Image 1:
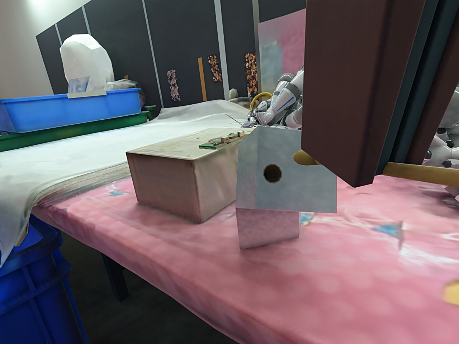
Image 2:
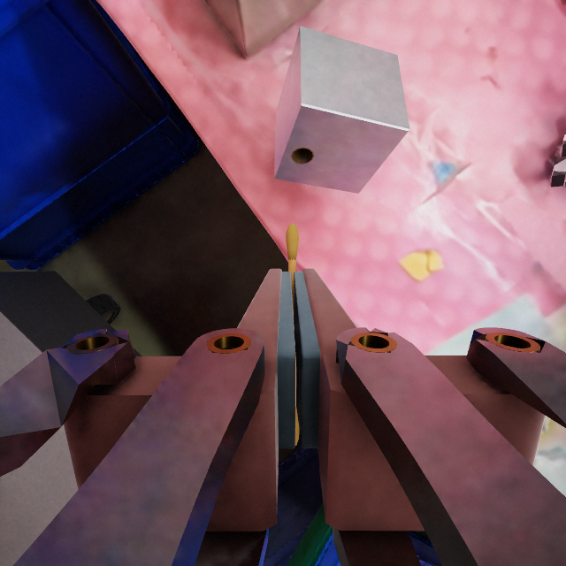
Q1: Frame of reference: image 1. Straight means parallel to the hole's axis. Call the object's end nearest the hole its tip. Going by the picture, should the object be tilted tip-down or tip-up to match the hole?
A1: tip-down

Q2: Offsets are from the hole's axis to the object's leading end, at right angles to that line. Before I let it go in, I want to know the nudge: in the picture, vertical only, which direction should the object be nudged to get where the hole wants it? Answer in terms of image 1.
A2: Down

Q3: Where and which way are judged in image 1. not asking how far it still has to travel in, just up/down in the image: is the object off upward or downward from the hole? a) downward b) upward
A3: b

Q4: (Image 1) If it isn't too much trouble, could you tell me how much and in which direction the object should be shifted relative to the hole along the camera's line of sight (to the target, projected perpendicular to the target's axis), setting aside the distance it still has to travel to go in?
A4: 4 mm away from the camera
